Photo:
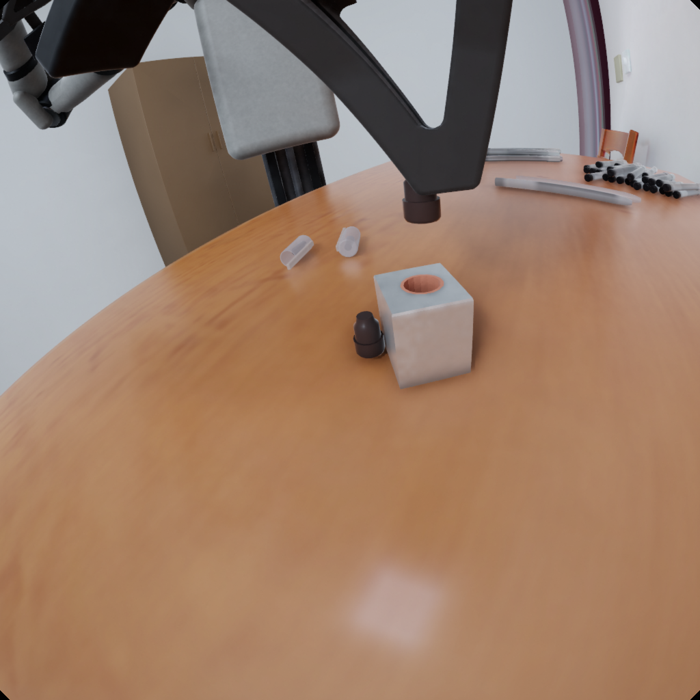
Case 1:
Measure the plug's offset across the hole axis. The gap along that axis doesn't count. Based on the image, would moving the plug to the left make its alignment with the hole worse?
No

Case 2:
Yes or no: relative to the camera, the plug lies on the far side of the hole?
Yes

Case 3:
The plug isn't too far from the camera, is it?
Yes, it is.

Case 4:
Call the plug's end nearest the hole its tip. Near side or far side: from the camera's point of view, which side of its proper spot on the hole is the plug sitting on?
Far side
